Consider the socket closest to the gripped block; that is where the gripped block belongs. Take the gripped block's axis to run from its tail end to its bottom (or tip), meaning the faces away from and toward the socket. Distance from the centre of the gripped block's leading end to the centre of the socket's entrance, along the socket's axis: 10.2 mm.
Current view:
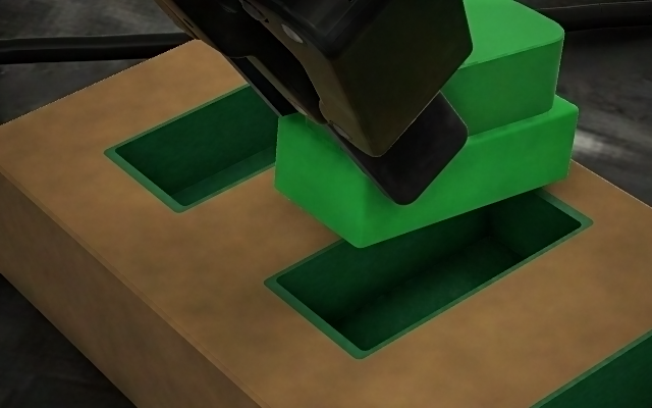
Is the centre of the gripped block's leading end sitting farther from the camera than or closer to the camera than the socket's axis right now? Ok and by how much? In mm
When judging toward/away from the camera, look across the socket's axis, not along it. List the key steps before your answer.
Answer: Bottom at (423, 181), socket at (430, 252)
Gap along the axis ≈ 10.2 mm
Pushed straight in, it lands at (425, 217)
Its miss has a component of 34.9 px farther from the camera
Scale that way ≈ 2.72 px/mm
Offset = 34.9 / 2.72 = 12.8 mm
So: farther, 12.8 mm
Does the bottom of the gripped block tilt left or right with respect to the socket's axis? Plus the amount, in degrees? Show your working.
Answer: Bottom at (423, 181)
10 mm back along its center line: (428, 142)
If it were straight, that would be at (421, 145)
The difference has a component of 6.4 px right
At about 4.48 px/mm, that's 6.4 / 4.48 = 1.4 mm
Its tail end leans asin(1.4 / 10) = 8° that way, so its bottom points left
So: left, 8 degrees
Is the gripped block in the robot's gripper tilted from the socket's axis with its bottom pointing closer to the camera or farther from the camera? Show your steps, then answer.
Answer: If it were straight, the gripped block would be seen about 54° from end-on
It's seen about 61° from end-on
Its tail end leans 61 - 54 = 7° farther from the camera, so its bottom points closer to the camera
So: closer
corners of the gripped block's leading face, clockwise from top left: (271, 186), (479, 122), (570, 177), (358, 250)
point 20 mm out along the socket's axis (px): (427, 180)
